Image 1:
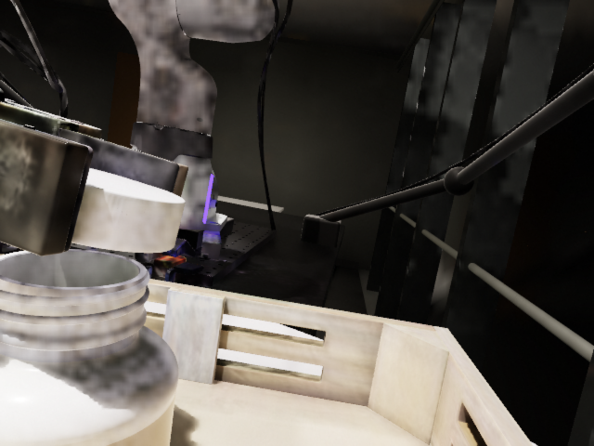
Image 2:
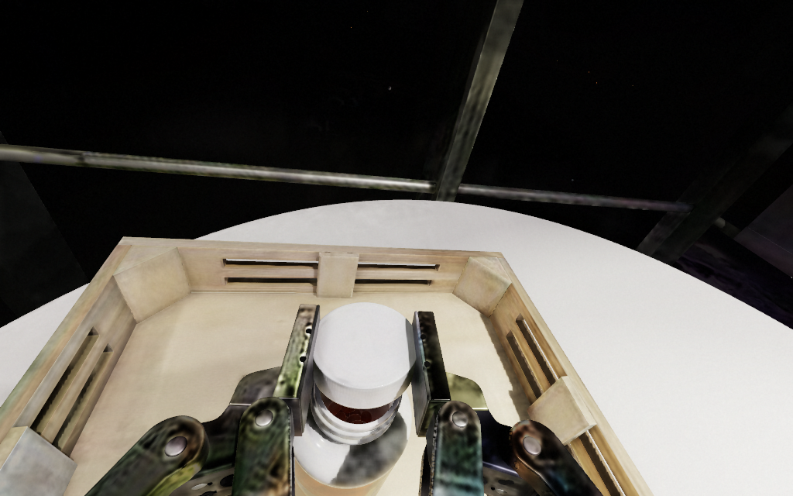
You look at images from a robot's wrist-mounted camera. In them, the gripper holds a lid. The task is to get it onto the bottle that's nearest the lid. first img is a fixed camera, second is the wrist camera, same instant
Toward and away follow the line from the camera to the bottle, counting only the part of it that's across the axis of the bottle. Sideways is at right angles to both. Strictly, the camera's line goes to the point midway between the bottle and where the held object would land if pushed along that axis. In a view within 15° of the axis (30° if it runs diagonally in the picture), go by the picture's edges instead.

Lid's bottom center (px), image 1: x=89, y=226
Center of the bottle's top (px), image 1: x=73, y=266
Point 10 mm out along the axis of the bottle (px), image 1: x=76, y=226
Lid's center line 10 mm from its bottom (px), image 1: x=99, y=185
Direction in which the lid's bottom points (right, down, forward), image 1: [-0.28, 0.96, 0.08]
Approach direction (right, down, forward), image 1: [-0.15, 0.98, 0.14]
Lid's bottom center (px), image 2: x=364, y=359
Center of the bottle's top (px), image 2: x=359, y=381
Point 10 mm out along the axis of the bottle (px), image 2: x=362, y=368
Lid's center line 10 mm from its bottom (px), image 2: x=365, y=342
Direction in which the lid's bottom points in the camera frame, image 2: [-0.11, 0.83, 0.54]
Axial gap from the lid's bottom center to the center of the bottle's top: 11 mm
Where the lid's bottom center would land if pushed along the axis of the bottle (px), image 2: x=360, y=373
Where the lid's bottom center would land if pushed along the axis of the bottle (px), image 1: x=85, y=269

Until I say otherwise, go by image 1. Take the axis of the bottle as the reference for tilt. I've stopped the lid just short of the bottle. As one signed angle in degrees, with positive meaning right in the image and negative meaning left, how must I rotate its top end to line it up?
-8°

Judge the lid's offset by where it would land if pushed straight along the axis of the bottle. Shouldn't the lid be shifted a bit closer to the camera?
No

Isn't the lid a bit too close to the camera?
Yes
